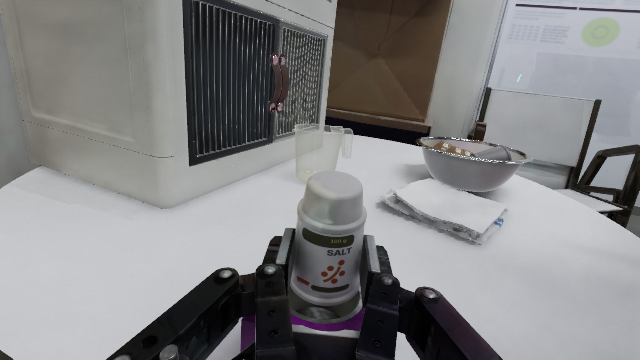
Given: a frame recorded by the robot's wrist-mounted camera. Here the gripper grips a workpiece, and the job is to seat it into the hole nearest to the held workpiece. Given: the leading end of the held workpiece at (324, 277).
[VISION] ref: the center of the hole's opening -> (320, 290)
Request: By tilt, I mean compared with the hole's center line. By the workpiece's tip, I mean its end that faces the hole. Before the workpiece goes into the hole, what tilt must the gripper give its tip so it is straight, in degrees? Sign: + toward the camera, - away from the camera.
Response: +8°

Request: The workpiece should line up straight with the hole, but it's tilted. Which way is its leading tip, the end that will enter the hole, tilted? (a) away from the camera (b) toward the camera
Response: a

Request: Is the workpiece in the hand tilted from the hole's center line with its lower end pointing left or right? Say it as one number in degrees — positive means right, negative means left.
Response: 0

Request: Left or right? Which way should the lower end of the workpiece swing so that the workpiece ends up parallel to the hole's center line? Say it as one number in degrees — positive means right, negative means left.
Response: 0
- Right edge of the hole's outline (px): (359, 295)
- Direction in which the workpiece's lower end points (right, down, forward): [-0.08, 0.89, 0.45]
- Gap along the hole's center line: 9 mm
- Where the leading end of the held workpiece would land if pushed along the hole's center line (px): (322, 290)
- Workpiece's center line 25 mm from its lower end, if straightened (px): (328, 242)
